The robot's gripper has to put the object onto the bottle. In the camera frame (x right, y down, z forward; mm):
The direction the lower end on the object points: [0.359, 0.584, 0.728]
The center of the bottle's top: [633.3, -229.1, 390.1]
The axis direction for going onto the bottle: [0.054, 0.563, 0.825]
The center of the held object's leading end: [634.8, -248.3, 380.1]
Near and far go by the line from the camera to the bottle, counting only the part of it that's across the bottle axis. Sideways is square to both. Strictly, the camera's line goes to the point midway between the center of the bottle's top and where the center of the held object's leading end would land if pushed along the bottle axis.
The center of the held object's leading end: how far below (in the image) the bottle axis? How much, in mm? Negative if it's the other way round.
-7.1

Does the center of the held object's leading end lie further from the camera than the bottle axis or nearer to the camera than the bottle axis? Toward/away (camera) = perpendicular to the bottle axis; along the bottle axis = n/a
further

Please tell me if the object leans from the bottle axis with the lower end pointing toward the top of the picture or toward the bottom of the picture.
down

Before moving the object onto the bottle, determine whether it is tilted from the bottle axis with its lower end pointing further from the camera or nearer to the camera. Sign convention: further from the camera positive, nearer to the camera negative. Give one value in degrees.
12.9
